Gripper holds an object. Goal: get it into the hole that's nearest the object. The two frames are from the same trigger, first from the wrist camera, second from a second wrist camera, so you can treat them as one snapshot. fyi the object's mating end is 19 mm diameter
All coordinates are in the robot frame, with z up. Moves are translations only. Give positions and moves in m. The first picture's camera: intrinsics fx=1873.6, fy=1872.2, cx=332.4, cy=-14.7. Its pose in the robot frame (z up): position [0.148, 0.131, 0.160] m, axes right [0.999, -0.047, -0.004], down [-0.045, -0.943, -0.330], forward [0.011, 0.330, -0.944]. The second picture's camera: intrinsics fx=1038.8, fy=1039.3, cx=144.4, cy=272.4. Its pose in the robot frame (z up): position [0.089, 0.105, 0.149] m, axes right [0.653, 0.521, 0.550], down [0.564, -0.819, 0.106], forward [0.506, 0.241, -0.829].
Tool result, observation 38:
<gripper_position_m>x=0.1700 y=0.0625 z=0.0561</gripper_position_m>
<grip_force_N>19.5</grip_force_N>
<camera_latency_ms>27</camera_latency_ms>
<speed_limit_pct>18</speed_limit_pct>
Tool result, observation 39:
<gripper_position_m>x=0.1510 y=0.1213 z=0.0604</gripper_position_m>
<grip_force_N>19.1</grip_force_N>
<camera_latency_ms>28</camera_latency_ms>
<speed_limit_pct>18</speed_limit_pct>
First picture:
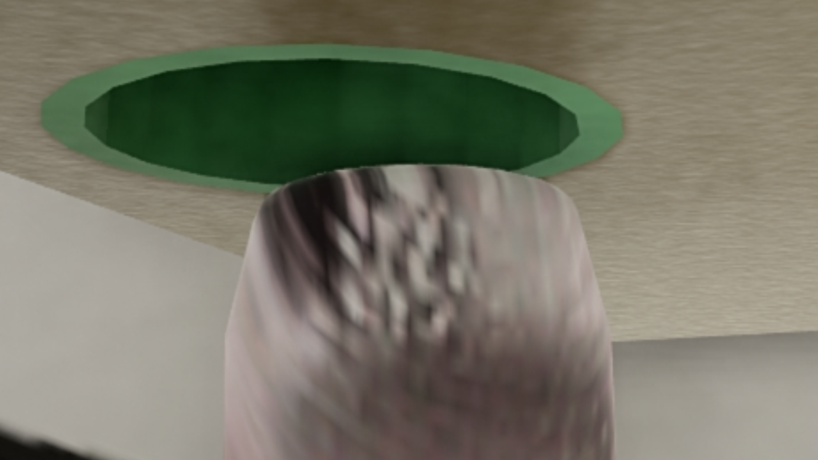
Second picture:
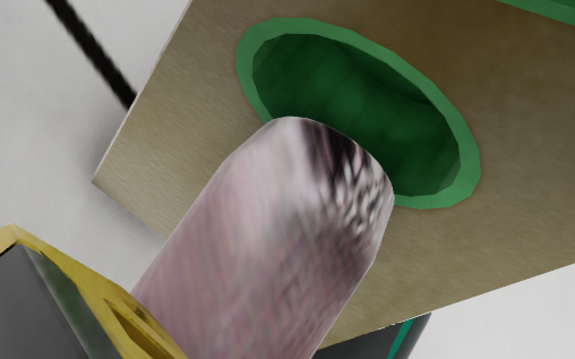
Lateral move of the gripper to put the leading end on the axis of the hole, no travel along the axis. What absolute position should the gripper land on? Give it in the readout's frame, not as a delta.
x=0.1467 y=0.1216 z=0.0652

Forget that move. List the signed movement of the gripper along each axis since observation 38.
x=-0.0190 y=0.0588 z=0.0043

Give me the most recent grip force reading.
19.1 N
